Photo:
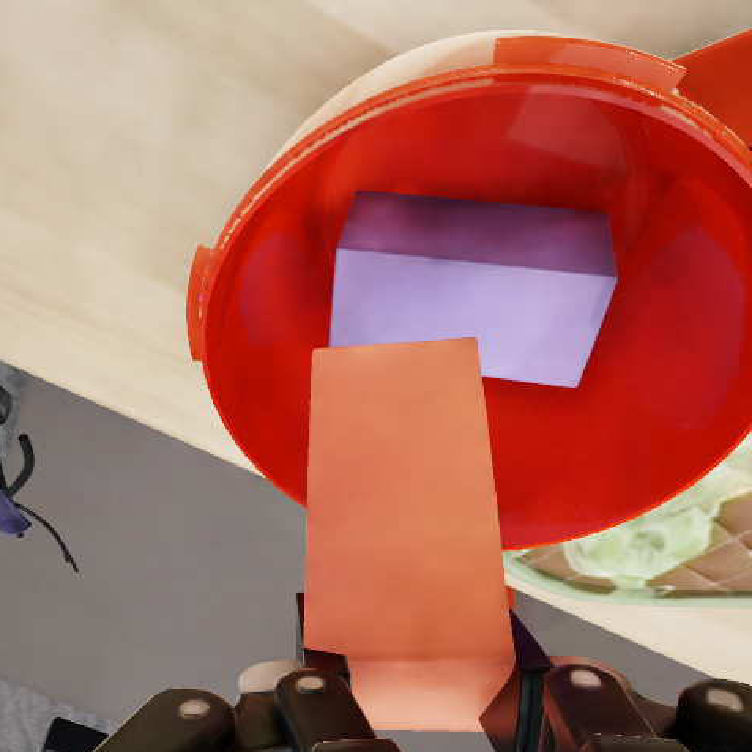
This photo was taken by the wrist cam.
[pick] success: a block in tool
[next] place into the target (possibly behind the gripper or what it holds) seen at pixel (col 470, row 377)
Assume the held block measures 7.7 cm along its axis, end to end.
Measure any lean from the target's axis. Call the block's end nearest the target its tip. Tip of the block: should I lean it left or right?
Right.
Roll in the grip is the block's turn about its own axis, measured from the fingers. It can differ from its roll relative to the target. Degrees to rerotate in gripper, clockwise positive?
+9°
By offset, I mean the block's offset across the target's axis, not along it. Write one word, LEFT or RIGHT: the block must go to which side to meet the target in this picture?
RIGHT
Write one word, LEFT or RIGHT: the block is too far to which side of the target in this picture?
LEFT
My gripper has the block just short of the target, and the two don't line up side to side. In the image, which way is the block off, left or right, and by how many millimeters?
Left, 18 mm
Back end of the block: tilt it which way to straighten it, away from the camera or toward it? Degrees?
Toward the camera, 8°
